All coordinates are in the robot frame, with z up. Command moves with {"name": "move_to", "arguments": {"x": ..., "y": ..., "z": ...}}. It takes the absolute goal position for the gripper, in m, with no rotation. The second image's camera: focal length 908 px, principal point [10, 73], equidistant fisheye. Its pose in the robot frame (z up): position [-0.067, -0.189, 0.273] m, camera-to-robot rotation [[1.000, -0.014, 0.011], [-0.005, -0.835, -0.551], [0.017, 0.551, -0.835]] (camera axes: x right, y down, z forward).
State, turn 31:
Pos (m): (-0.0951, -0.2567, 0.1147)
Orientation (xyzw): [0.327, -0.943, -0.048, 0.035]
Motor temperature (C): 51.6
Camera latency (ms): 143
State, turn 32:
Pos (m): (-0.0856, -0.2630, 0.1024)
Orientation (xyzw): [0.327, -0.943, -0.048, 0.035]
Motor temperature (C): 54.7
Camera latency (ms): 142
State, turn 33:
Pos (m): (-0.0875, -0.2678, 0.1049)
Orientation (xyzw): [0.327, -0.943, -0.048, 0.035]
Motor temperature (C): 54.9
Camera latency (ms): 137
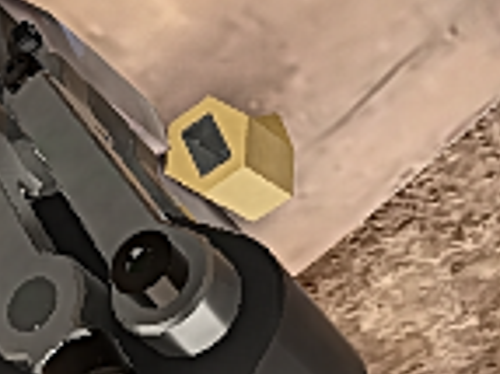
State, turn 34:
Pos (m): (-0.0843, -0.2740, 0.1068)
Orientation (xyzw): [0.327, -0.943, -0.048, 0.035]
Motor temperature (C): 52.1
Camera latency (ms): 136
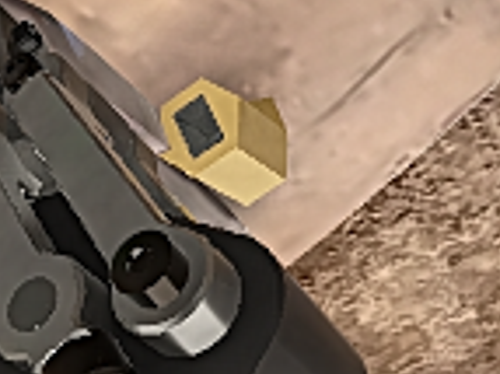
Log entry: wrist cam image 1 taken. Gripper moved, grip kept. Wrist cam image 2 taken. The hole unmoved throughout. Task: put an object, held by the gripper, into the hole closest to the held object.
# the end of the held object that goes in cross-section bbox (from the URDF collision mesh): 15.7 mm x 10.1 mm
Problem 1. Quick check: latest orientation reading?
[0.327, -0.943, -0.048, 0.035]
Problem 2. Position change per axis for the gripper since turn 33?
(0.0032, -0.0062, 0.0019)
